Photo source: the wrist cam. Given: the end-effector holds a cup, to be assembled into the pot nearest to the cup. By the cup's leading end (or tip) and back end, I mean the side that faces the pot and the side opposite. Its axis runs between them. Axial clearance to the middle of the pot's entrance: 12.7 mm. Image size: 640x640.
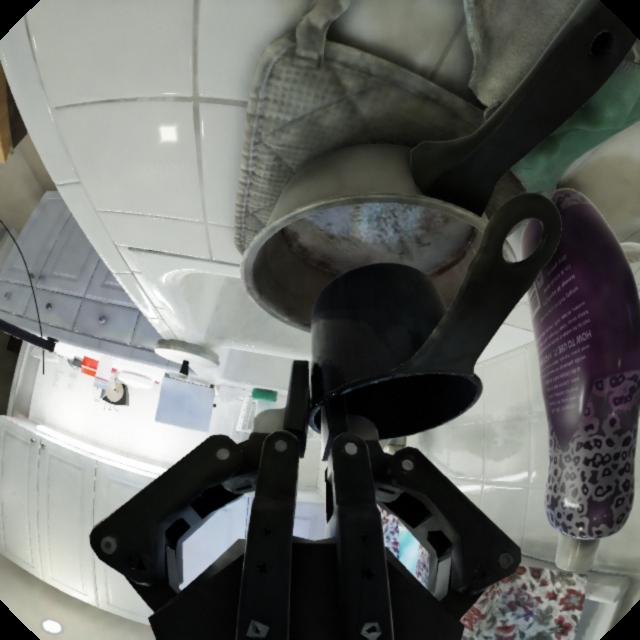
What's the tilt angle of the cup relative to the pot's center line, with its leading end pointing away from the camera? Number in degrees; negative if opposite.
+16

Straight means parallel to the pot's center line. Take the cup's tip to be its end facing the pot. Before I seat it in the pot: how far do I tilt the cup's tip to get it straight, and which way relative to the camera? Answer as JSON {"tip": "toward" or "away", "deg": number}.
{"tip": "toward", "deg": 16}

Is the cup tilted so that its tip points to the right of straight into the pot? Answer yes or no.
no

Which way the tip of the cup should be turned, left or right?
It should be turned to the right.

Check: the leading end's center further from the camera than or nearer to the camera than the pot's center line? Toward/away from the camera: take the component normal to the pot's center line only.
Nearer

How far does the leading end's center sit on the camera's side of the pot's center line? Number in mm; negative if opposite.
+10.0
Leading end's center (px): x=376, y=309
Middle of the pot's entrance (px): x=380, y=297
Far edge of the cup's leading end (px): x=378, y=344
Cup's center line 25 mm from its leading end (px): x=384, y=347
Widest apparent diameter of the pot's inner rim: 260 px
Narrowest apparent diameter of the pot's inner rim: 137 px
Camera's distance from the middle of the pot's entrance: 17.5 cm
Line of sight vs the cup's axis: 50 deg
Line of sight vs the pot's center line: 63 deg
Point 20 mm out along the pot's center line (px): x=380, y=328
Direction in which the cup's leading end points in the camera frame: [-0.04, -0.77, 0.64]
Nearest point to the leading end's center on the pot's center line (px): x=380, y=317
